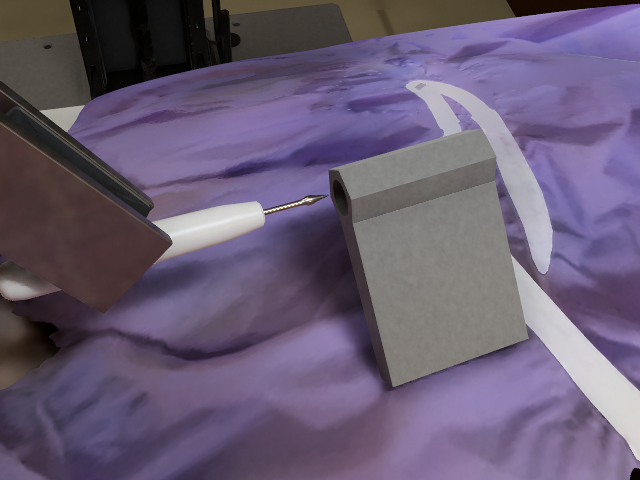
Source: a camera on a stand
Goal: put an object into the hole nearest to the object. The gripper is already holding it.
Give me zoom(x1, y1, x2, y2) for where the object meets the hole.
zoom(170, 80, 370, 280)
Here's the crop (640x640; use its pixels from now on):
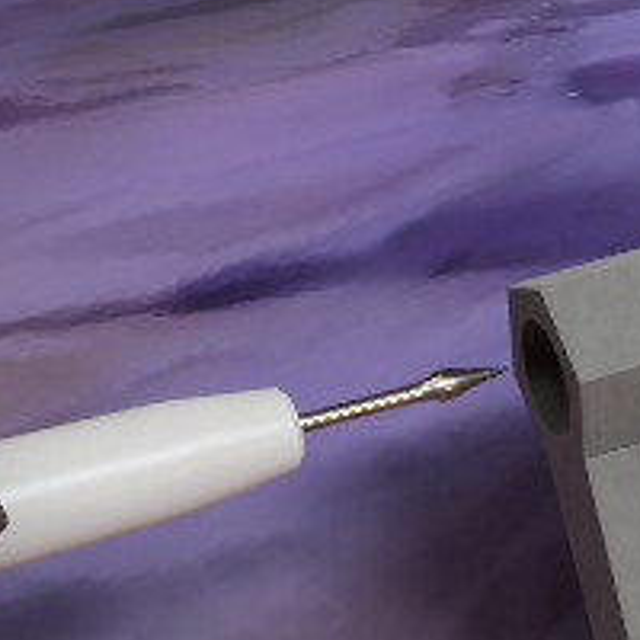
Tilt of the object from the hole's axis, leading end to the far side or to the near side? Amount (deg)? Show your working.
Leading end at [507, 368]
30 mm back along its center line: [172, 459]
If it were straight, that would be at [173, 465]
The difference has a component of 1.3 px to the near side
At about 1.93 px/mm, that's 1.3 / 1.93 = 0.7 mm
Its back end leans asin(0.7 / 30) = 1° that way, so its leading end points to the far side
So: Far side, 1 degree
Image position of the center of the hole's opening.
[545, 378]
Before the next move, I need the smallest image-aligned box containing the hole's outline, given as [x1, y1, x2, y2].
[521, 318, 570, 437]
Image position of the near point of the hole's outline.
[563, 373]
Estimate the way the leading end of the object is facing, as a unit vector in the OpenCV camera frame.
[0.92, -0.26, 0.28]
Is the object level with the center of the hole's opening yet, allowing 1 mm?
No
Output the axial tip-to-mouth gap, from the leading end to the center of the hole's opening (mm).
3.0 mm
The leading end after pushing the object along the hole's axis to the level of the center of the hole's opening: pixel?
[540, 358]
